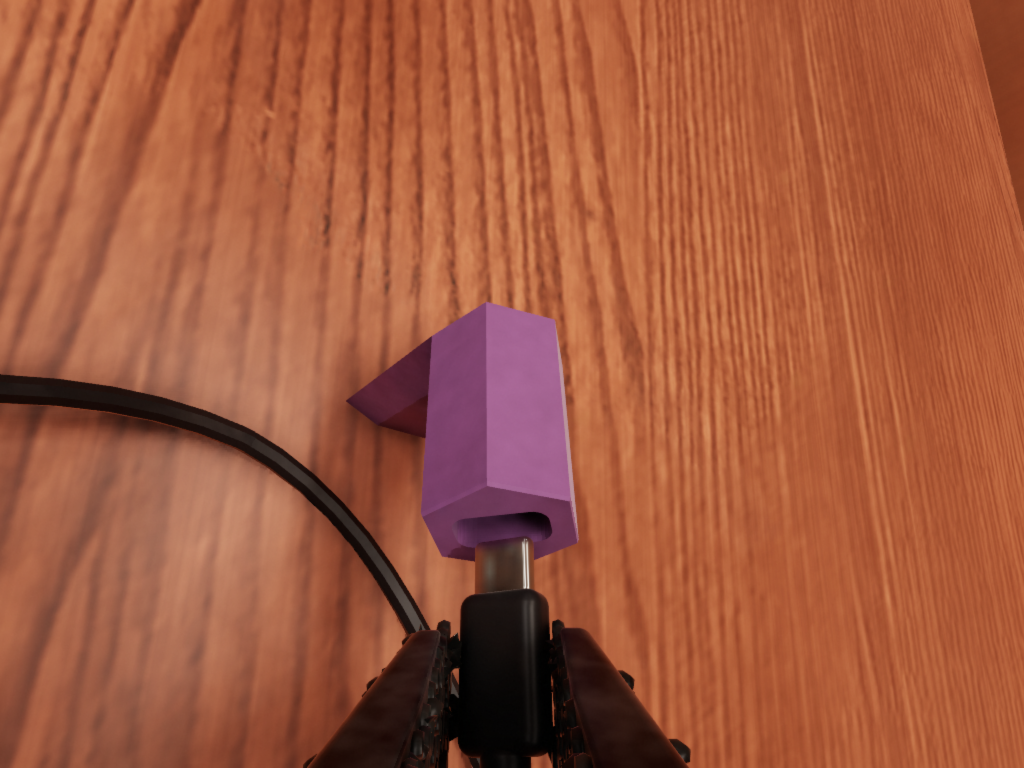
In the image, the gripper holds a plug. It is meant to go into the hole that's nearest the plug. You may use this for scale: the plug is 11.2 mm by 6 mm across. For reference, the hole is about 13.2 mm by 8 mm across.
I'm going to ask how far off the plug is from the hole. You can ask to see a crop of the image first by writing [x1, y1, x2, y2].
[250, 308, 710, 768]
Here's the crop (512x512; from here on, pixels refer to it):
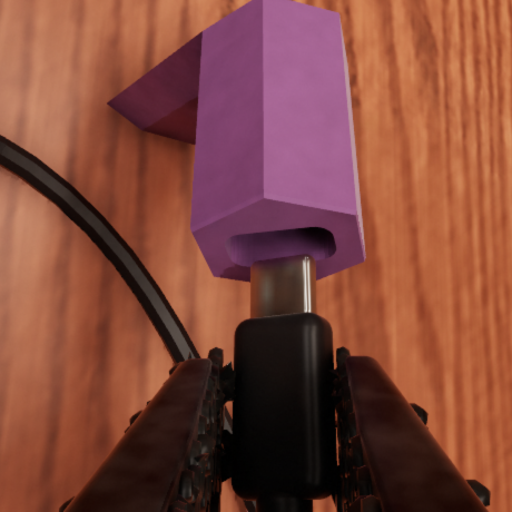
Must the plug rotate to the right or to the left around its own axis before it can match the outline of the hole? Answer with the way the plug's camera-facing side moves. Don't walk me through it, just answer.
Right
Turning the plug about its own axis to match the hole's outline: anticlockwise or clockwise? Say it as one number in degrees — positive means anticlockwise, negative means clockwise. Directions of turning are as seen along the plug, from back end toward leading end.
-16
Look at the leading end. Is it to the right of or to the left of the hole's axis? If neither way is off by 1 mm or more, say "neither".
neither
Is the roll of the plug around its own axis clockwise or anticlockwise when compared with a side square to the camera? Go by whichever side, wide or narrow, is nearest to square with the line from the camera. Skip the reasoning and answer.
Anticlockwise
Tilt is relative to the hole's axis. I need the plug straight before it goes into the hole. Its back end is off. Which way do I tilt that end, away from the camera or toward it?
Toward the camera.
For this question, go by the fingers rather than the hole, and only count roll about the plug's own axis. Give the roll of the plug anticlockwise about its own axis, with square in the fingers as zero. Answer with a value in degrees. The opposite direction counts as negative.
+25
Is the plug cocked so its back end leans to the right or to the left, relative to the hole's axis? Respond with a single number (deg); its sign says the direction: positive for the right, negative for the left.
-1
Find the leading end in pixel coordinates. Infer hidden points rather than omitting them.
(282, 257)
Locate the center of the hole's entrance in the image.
(280, 247)
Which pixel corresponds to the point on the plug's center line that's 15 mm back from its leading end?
(283, 389)
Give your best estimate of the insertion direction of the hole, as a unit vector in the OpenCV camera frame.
[-0.03, -0.76, 0.65]
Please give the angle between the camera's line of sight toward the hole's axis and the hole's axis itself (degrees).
61
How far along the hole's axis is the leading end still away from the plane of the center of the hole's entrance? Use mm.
1.4 mm
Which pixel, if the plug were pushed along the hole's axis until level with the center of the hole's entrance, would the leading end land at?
(282, 247)
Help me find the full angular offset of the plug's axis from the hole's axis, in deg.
13
